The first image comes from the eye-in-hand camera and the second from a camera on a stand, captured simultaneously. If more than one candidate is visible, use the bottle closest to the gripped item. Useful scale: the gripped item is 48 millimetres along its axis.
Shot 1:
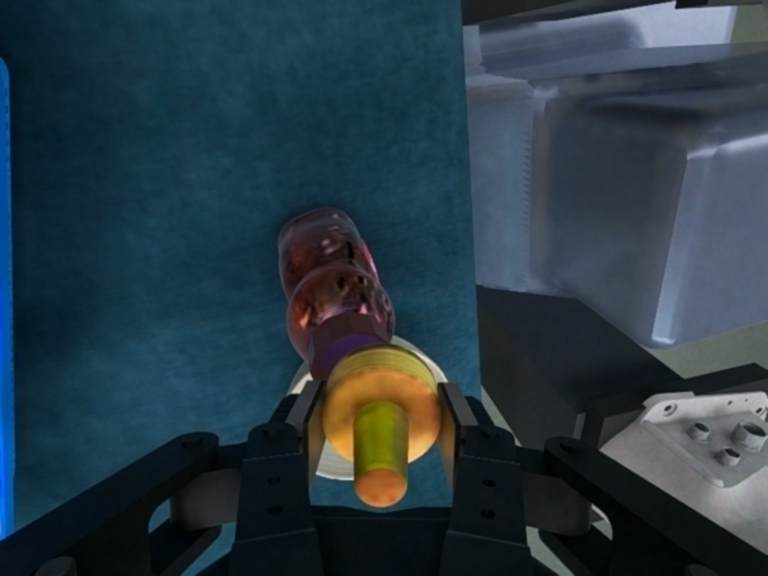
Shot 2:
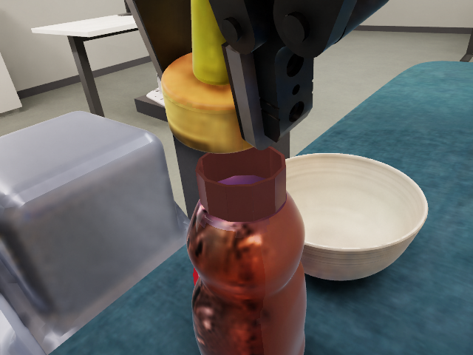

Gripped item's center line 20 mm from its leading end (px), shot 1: (381, 423)
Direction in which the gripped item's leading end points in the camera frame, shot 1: [0.00, -0.34, 0.94]

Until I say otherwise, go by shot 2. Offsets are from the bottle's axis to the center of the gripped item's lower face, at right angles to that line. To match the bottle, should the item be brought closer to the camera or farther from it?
Closer
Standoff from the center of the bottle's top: 15.7 mm
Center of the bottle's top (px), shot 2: (240, 162)

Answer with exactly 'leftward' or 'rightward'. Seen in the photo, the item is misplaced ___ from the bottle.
leftward
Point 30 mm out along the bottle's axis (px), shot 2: (234, 85)
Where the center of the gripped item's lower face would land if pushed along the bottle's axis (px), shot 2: (227, 156)
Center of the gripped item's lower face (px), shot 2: (223, 119)
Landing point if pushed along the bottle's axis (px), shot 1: (373, 364)
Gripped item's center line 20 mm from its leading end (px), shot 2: (220, 71)
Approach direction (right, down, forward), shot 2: [0.07, 0.85, 0.51]
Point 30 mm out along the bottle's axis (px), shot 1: (368, 420)
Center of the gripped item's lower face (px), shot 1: (381, 389)

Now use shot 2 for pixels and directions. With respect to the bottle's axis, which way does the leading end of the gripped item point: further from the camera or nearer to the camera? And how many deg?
15° further

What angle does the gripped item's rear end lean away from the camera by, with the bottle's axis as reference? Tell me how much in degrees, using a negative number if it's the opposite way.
-15
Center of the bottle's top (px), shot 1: (354, 367)
